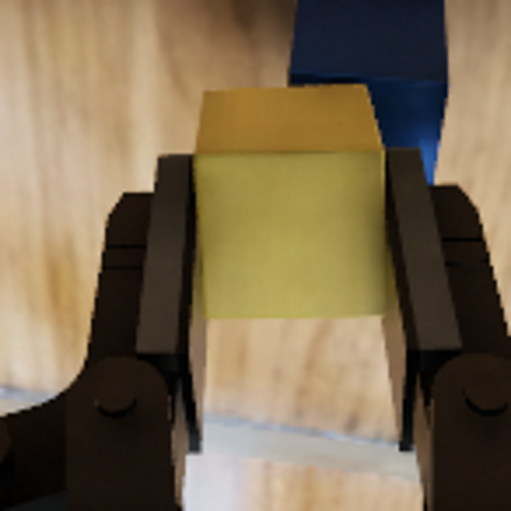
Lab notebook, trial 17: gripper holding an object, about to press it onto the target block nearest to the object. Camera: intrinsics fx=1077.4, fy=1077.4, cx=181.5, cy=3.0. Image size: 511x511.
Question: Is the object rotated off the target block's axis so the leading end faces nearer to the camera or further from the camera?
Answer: Further
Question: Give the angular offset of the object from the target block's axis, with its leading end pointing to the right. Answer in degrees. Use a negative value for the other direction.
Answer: -5
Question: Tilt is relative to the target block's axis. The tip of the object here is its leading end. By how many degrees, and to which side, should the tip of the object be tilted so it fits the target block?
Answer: 5° to the right
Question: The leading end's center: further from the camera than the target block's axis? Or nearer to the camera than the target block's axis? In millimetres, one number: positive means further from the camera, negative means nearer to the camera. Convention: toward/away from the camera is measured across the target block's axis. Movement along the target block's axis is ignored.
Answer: 1
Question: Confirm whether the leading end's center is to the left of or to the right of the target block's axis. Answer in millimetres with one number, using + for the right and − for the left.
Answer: -12
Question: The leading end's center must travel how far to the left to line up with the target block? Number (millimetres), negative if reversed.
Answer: -12
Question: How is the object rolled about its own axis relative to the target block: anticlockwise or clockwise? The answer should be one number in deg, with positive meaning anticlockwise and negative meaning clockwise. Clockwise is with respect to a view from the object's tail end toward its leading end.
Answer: 5
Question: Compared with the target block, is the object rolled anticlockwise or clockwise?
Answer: Anticlockwise
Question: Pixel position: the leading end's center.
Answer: (287, 161)
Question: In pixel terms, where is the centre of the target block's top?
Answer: (362, 135)
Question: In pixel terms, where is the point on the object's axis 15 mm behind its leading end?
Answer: (289, 202)
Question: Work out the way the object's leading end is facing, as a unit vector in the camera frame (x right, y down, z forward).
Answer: [0.07, -0.27, 0.96]
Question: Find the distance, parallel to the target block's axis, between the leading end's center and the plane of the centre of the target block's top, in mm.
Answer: 7 mm
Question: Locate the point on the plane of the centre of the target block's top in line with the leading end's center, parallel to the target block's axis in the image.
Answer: (290, 131)
